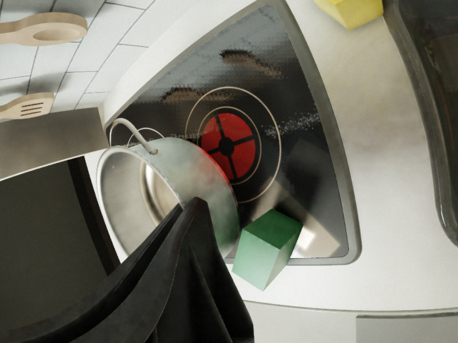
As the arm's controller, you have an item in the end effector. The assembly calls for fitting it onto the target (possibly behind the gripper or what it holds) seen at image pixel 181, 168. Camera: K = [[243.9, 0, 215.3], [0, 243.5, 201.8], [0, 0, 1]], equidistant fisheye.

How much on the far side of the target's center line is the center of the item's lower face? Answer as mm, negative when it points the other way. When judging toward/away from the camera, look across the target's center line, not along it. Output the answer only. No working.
-14.3

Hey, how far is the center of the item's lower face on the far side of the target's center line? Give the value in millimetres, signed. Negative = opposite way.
-14.3

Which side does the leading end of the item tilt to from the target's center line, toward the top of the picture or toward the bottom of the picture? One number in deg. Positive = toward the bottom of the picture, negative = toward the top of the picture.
-7

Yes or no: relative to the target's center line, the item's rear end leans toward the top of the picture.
no

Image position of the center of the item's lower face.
(188, 199)

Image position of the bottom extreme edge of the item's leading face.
(211, 250)

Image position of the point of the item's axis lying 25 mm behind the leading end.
(166, 212)

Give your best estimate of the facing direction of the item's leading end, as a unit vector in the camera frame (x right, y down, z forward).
[0.60, -0.40, 0.69]

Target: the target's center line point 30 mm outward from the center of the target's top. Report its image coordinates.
(156, 175)

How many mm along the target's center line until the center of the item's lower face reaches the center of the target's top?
16.7 mm

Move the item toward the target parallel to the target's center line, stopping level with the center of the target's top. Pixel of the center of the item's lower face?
(201, 194)
